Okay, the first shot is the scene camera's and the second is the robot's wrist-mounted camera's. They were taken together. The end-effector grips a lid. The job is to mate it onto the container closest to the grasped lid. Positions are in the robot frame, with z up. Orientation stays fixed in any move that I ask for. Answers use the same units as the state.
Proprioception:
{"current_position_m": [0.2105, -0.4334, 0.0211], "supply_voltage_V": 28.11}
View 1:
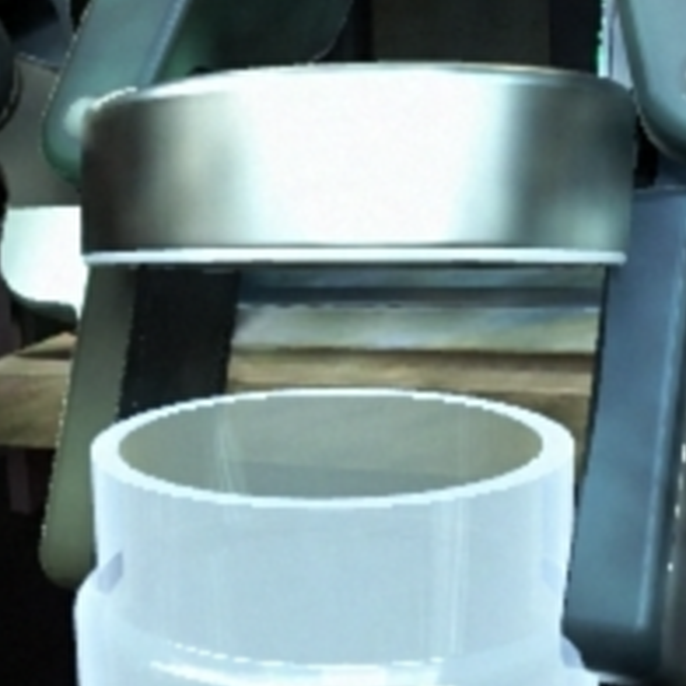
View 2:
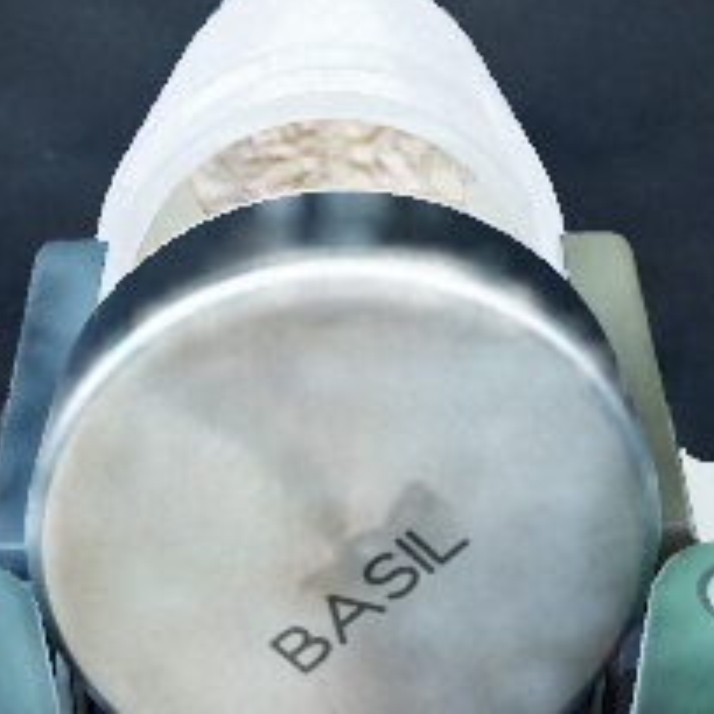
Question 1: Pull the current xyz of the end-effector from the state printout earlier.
[0.2105, -0.4334, 0.0211]
